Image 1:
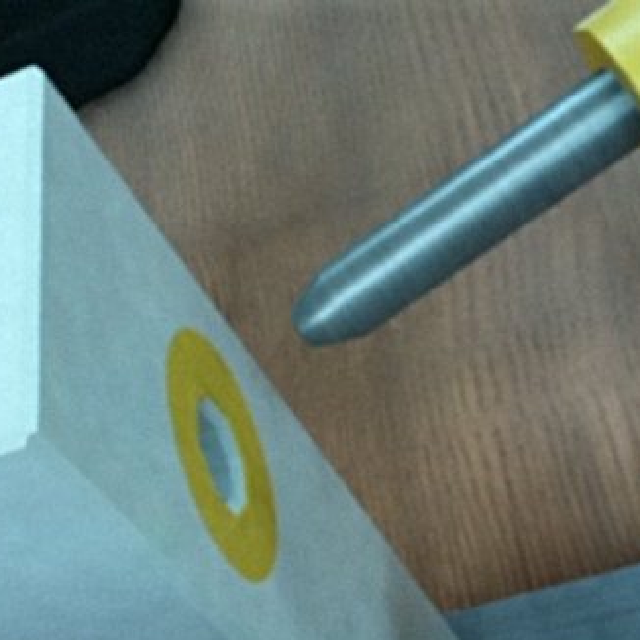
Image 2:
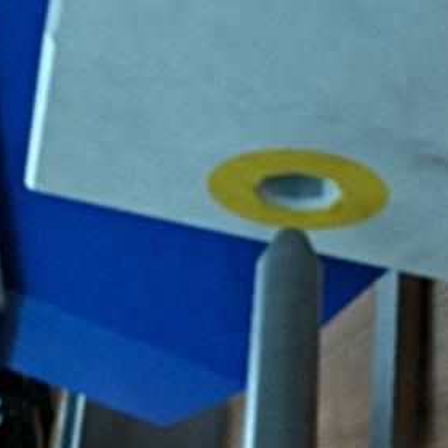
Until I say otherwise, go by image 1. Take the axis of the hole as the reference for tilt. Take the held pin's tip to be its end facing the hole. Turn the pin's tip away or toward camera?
away

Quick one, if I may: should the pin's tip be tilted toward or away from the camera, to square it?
Away

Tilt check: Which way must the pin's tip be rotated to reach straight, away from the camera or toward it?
The tip must be rotated 6.4° away from the camera.

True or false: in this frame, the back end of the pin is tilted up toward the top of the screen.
True

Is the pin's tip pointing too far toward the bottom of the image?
Yes

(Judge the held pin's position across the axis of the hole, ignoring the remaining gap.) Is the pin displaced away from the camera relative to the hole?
Yes

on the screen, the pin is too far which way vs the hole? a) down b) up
b

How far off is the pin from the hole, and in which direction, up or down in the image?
9.0 mm up

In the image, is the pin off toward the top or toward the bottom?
Top
